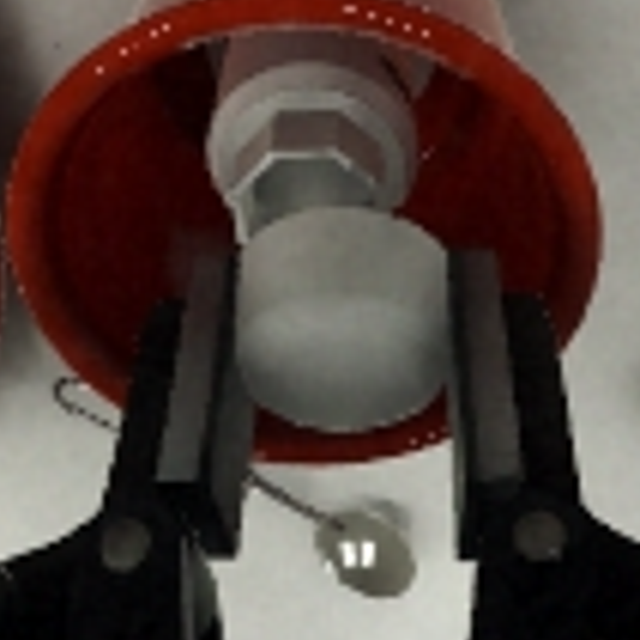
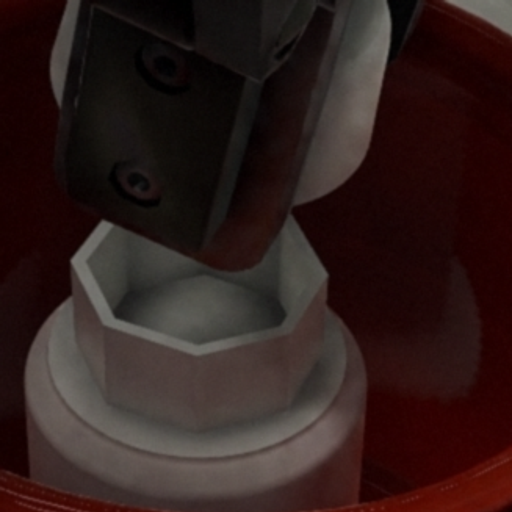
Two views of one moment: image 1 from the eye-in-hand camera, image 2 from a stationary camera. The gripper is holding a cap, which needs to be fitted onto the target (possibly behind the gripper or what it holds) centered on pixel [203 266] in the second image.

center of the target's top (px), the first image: x=311, y=216
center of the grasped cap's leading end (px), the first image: x=344, y=285
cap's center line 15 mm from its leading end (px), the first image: x=341, y=372
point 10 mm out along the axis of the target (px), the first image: x=308, y=254
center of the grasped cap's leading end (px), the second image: x=216, y=92
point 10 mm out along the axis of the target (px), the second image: x=204, y=196
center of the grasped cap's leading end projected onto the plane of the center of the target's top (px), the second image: x=214, y=231
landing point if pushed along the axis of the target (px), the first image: x=345, y=208
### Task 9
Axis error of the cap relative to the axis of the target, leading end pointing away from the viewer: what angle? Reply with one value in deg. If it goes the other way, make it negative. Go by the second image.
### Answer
6
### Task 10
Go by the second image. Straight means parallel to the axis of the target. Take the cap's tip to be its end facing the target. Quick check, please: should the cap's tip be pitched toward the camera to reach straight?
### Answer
Yes
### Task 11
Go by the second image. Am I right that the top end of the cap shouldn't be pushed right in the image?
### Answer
Yes
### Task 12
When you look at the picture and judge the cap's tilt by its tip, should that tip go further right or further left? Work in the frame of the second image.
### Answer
The tip should go further right.
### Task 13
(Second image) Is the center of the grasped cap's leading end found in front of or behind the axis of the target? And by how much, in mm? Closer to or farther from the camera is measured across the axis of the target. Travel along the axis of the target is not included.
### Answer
behind, 5.7 mm
